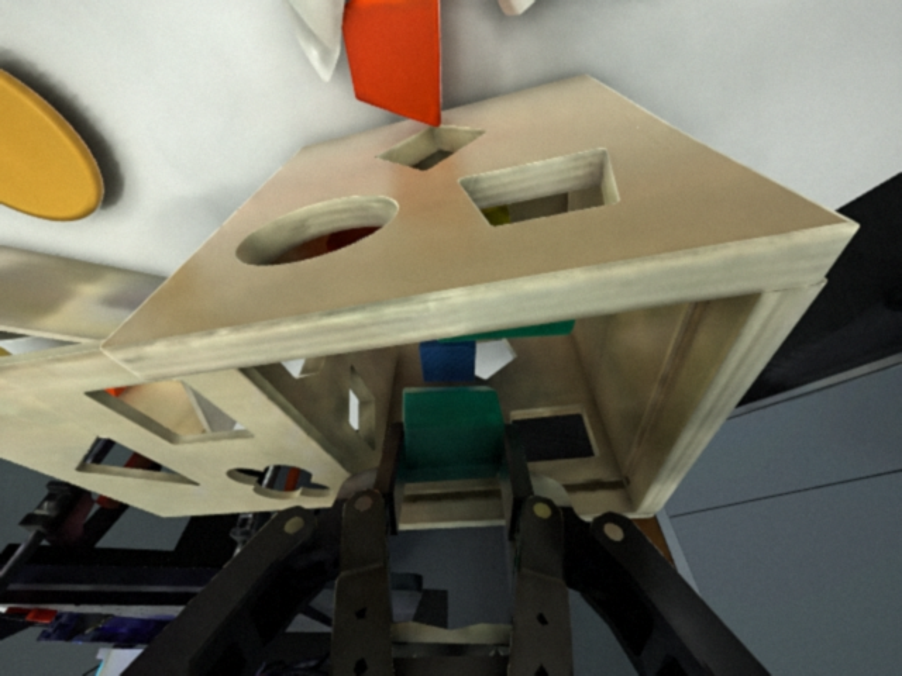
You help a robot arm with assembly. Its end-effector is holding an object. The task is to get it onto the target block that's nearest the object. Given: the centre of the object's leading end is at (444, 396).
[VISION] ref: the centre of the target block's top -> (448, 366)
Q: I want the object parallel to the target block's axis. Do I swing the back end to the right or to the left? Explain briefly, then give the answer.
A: Leading end at (444, 396)
30 mm back along its center line: (451, 455)
If it were straight, that would be at (442, 455)
The difference has a component of 8.3 px to the right
At about 2.35 px/mm, that's 8.3 / 2.35 = 3.5 mm
Its back end leans asin(3.5 / 30) = 7° that way, so its leading end points to the left
So: Left

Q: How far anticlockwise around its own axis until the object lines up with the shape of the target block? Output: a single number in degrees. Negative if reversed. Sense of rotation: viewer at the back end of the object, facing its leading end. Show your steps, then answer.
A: Across its leading end, its midline runs from (402, 397) to (484, 394)
Matched to the target block, that would run from (403, 400) to (485, 391)
So it's rolled about 8° clockwise
So: 8

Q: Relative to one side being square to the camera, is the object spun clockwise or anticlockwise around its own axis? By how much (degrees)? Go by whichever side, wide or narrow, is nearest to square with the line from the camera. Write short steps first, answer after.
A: Across its leading end, its midline runs from (402, 397) to (484, 394)
Square to the camera, that would run from (403, 400) to (485, 391)
So it's rolled about 10° clockwise
So: 10 degrees clockwise

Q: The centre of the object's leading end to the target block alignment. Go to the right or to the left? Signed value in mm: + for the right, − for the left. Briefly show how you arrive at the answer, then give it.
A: Leading end at (444, 396), target block at (448, 366)
Gap along the axis ≈ 20.9 mm
Pushed straight on, it lands at (445, 363)
Its miss has a component of 3.1 px to the left
Scale that way ≈ 1.87 px/mm
Offset = 3.1 / 1.87 = 1.7 mm
So: 1.7

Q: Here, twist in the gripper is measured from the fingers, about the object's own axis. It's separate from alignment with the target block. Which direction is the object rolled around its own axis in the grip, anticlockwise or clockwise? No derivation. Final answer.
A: Clockwise
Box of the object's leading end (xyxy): [402, 383, 488, 407]
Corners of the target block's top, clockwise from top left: (418, 347), (476, 347), (475, 382), (423, 383)
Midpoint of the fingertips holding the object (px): (453, 437)
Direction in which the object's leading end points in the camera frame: [-0.11, -0.73, 0.68]
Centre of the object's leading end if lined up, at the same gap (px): (447, 399)
